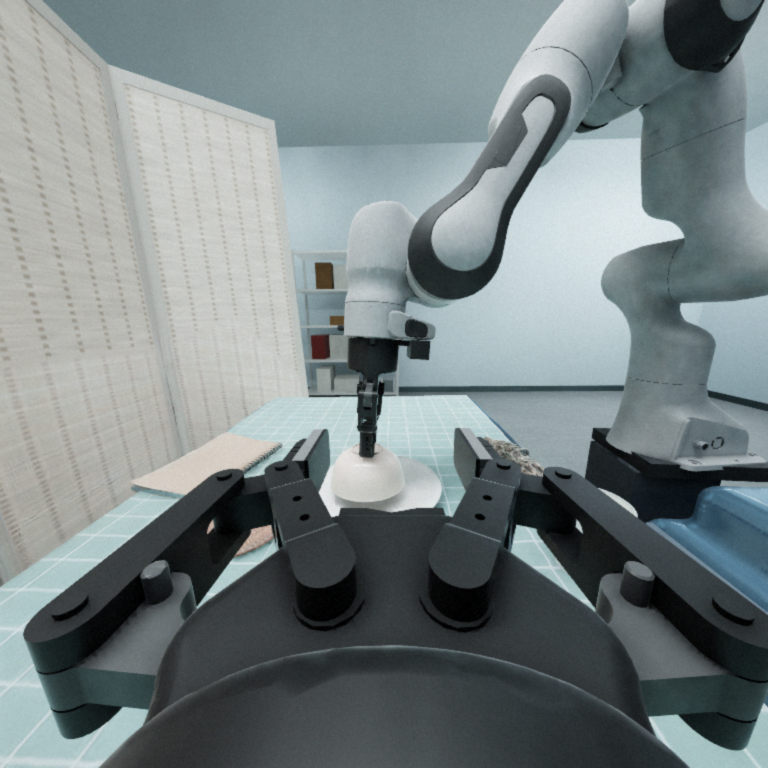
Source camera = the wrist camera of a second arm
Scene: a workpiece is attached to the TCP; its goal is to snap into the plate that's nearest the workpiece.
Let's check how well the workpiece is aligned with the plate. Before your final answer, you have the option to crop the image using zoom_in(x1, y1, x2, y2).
zoom_in(270, 370, 480, 580)
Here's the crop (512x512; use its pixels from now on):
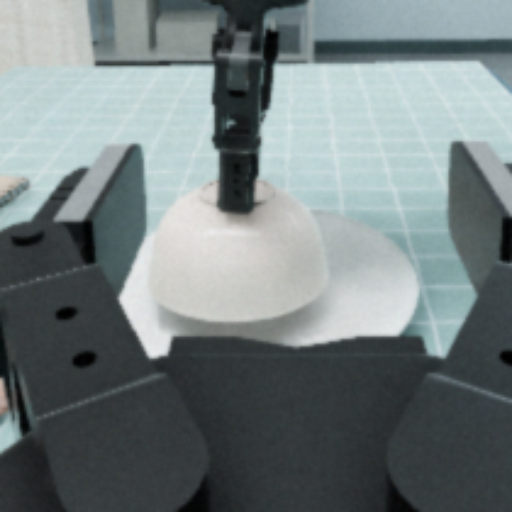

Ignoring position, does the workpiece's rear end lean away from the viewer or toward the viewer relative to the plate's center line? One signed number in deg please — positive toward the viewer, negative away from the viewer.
-5

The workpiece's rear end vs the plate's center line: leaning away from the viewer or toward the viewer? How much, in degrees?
5° away

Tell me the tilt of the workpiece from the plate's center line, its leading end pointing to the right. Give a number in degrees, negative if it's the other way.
-1

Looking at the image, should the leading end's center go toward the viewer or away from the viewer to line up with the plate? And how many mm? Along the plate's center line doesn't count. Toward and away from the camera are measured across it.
Can't tell exactly from this view: somewhere between 7.0 mm away and 19.0 mm away. A closer look or another angle would help.
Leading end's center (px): (238, 273)
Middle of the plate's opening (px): (263, 277)
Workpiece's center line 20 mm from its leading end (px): (237, 244)
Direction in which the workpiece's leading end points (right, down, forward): [0.01, 0.99, 0.14]
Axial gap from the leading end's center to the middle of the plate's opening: 9.9 mm
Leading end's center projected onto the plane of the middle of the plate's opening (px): (238, 287)
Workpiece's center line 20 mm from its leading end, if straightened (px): (237, 245)
